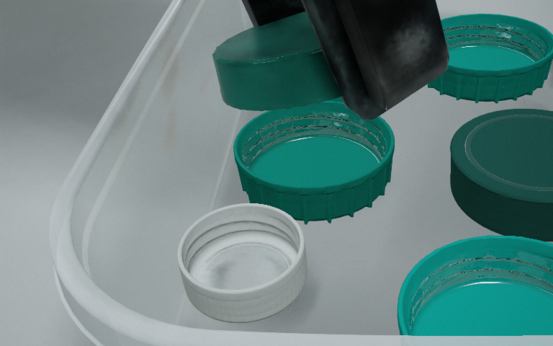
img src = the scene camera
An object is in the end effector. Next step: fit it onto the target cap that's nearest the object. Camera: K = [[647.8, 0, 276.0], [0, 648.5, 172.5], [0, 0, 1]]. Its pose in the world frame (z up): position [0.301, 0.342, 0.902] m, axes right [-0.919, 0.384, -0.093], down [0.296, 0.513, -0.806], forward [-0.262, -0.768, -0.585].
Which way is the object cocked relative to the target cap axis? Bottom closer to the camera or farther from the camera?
Closer
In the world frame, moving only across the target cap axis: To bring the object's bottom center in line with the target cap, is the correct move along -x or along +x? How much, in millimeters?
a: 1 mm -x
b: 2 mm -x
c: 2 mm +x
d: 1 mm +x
b
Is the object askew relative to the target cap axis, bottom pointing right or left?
Right
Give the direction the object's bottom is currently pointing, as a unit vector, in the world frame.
[-0.06, 0.23, -0.97]
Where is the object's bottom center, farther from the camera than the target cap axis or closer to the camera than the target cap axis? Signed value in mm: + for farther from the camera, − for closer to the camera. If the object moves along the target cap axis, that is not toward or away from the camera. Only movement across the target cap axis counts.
-8
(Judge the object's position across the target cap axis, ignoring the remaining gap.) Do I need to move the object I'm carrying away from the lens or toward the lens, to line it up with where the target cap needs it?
I need to move it away from the lens.
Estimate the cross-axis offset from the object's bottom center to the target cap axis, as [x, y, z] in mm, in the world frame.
[-2.3, -7.4, 0.0]
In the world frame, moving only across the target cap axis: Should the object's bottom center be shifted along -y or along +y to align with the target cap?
-y
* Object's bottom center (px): [311, 74]
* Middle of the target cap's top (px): [313, 139]
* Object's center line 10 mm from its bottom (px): [302, 31]
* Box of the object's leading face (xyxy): [222, 44, 404, 111]
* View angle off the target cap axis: 57°
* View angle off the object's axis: 74°
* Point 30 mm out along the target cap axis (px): [305, 29]
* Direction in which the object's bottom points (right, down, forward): [0.23, 0.88, 0.40]
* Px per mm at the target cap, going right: 3.9
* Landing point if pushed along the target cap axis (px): [317, 156]
